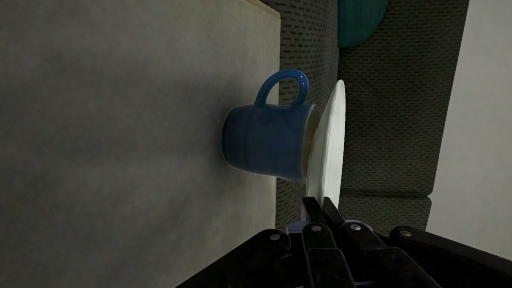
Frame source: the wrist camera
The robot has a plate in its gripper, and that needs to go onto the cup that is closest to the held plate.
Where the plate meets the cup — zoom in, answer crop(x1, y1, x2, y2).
crop(190, 48, 430, 288)
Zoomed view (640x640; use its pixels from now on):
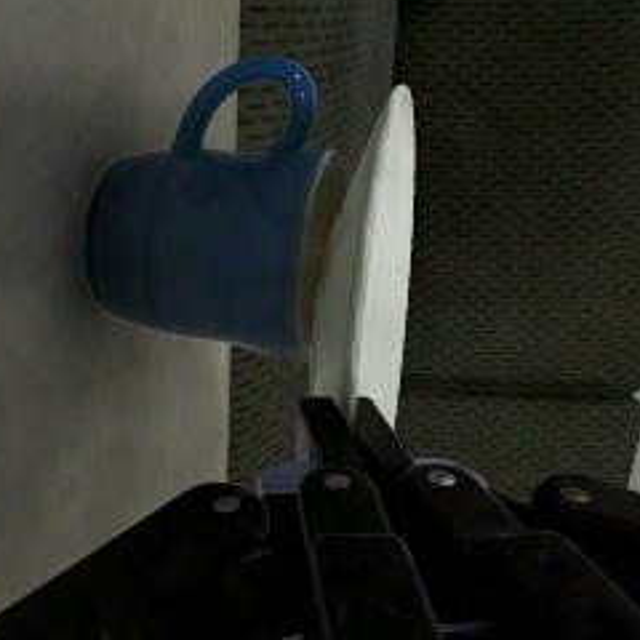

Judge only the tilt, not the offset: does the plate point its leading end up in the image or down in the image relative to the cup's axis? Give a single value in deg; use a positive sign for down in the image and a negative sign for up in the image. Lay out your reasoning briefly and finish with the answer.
Leading end at [332, 330]
10 mm back along its center line: [367, 334]
If it were straight, that would be at [367, 335]
The difference has a component of 0.6 px up in the image
At about 3.48 px/mm, that's 0.6 / 3.48 = 0.2 mm
Its tail end leans asin(0.2 / 10) = 1° that way, so its leading end points down in the image
Answer: 1

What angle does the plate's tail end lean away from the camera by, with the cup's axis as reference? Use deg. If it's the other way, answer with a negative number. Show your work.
If it were straight, the plate would be seen about 81° from end-on
It's seen about 82° from end-on
Its tail end leans 82 - 81 = 1° away from the camera, so its leading end points toward the camera
Answer: 1

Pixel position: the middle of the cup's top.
[326, 256]

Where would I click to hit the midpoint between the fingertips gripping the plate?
[332, 437]

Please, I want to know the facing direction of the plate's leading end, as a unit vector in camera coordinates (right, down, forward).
[-0.93, -0.08, 0.35]

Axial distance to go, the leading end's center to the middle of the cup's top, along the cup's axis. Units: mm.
3.7 mm

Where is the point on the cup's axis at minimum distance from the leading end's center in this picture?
[339, 257]

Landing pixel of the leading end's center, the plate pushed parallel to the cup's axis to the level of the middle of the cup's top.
[319, 328]

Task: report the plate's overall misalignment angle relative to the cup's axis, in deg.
1
